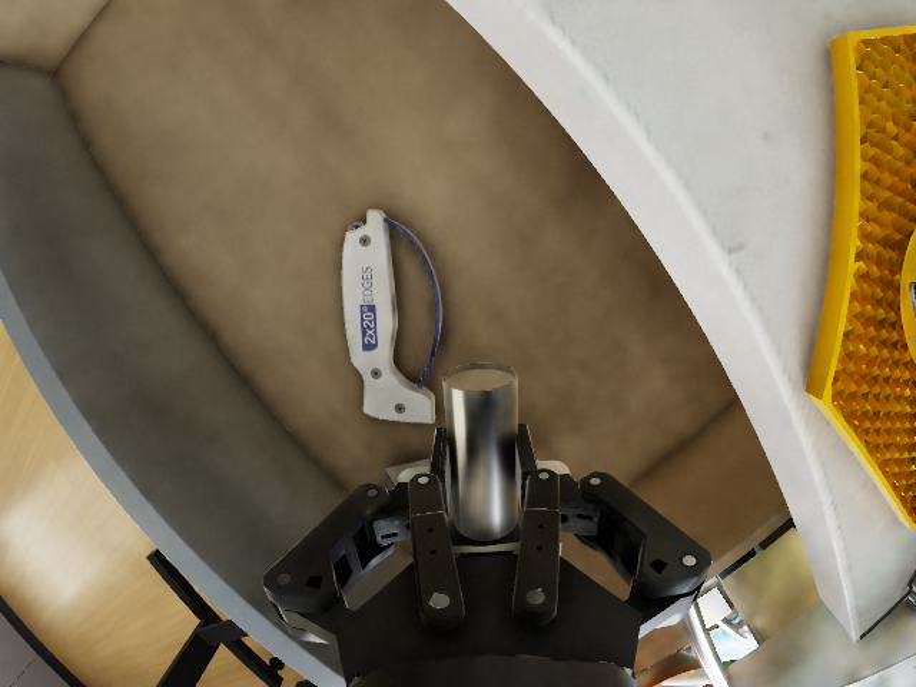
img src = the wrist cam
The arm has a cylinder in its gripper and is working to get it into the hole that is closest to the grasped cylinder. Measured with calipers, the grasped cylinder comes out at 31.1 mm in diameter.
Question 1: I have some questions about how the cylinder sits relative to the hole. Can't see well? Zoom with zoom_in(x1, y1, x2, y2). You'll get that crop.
zoom_in(320, 220, 660, 560)
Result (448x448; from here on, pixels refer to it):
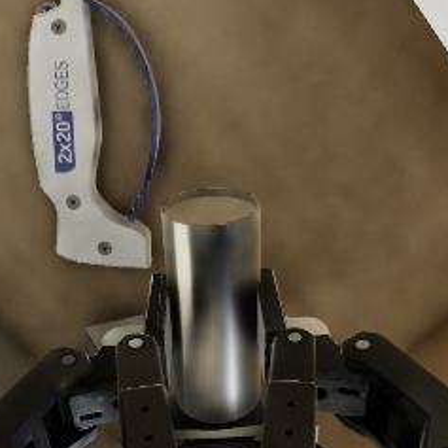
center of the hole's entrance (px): (212, 412)
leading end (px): (218, 395)
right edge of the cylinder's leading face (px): (259, 393)
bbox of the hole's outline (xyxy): [166, 386, 257, 440]
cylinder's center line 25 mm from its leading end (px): (216, 342)
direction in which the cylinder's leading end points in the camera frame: [0.06, 0.95, 0.31]
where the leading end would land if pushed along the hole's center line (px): (218, 408)
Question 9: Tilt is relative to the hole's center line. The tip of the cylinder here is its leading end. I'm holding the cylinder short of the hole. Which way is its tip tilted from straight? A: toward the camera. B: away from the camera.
B
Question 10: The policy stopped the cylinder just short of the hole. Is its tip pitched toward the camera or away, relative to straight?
Its tip is pitched away from the camera.
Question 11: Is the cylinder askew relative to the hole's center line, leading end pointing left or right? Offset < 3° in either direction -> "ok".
ok
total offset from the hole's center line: 3.1 mm
